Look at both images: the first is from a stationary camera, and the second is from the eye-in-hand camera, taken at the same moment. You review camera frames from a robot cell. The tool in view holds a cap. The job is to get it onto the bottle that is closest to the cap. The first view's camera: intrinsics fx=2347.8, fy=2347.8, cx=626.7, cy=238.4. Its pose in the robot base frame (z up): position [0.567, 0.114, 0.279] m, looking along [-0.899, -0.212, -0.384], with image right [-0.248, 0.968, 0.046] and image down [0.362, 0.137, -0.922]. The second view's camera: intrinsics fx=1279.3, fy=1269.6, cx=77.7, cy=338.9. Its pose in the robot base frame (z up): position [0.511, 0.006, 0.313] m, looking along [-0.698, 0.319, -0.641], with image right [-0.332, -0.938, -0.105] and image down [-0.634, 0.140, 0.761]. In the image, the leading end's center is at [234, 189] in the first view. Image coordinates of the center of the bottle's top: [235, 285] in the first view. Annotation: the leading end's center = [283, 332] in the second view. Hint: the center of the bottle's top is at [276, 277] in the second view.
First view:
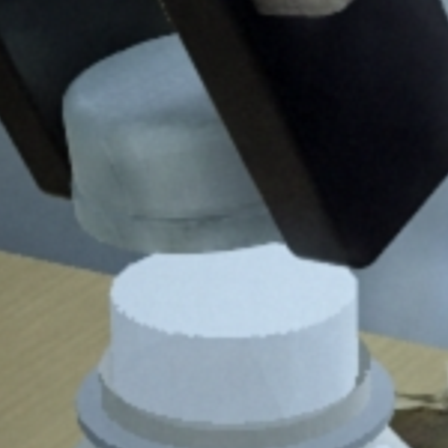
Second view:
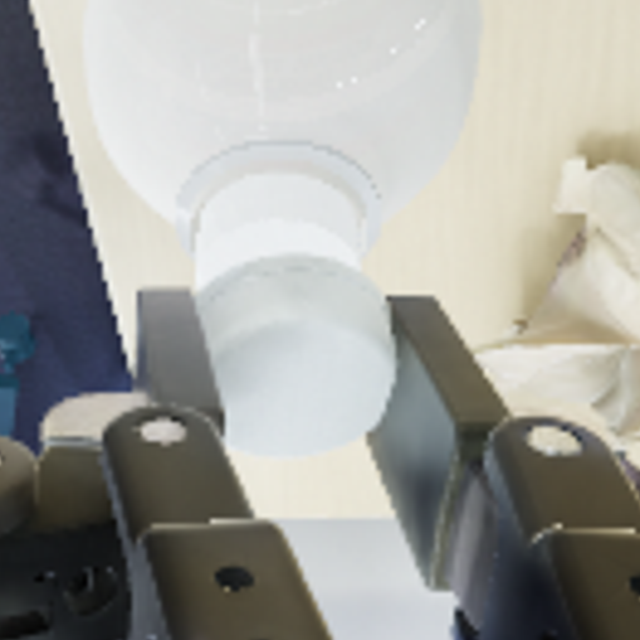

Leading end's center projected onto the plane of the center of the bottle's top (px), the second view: [283, 284]
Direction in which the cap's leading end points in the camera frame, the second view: [0.01, -0.70, 0.72]
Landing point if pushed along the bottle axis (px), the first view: [236, 278]
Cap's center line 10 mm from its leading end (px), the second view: [291, 386]

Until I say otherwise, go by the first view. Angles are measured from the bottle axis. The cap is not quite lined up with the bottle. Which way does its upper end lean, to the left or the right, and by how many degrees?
To the left, 8°

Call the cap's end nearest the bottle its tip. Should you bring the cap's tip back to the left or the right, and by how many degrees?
The left, 8°
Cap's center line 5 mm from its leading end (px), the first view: [225, 138]

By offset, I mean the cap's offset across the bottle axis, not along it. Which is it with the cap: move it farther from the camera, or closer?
Move it closer to the camera, 1.8 mm.

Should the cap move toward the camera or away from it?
toward
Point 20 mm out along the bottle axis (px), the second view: [275, 391]
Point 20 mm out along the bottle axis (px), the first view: [231, 77]
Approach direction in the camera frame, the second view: [0.10, -0.76, 0.64]
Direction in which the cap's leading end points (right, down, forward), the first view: [0.09, 0.91, 0.41]
